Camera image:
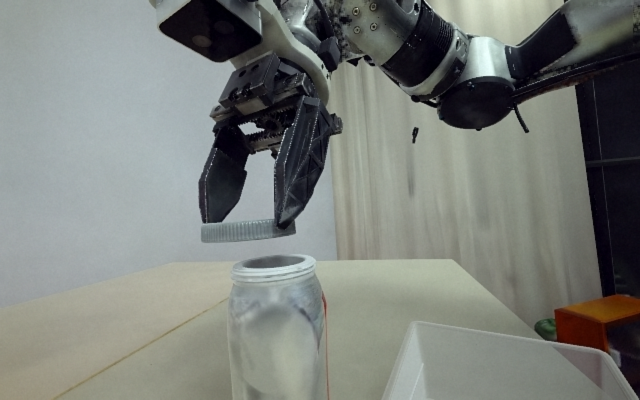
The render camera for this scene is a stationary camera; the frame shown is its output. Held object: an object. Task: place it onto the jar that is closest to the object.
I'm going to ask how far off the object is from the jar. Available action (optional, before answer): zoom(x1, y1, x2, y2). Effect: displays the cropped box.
zoom(160, 140, 410, 390)
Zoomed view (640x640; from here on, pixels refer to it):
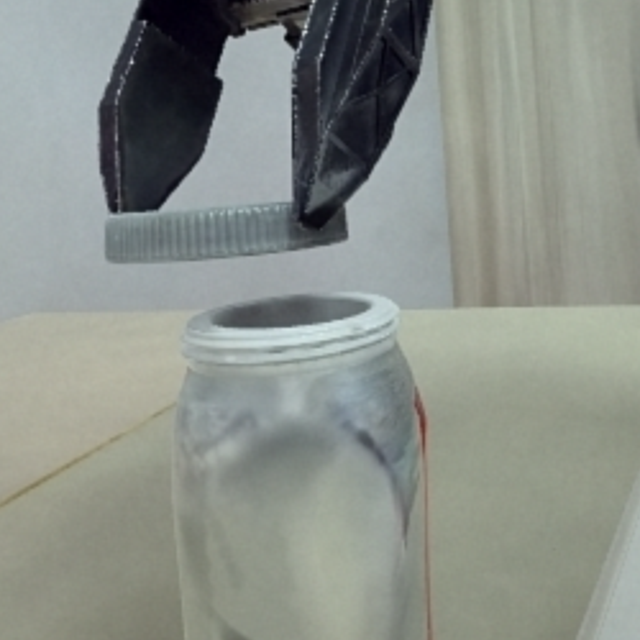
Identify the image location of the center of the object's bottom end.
[232, 249]
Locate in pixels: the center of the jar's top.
[293, 309]
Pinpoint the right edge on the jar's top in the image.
[394, 299]
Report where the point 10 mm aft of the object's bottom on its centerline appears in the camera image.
[229, 203]
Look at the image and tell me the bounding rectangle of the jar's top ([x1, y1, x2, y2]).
[184, 291, 396, 333]
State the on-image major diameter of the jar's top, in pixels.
213
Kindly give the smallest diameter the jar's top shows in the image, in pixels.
37
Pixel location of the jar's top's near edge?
[299, 331]
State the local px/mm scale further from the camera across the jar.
0.9
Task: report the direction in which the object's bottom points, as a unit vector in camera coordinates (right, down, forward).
[0.08, 1.00, -0.06]
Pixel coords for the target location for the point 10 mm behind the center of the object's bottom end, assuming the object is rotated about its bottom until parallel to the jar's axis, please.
[229, 203]
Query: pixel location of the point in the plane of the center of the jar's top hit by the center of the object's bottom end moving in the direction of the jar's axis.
[235, 311]
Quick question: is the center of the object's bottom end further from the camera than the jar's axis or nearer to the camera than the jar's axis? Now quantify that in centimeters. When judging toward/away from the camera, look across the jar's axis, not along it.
Hard to tell from this view: probably between 0.3 cm nearer and 1.0 cm further. I'd look again from closer, or from another side.
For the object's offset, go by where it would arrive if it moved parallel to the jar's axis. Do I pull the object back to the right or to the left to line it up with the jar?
right
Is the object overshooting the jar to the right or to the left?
left
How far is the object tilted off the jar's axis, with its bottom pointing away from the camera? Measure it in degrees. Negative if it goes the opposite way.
-1
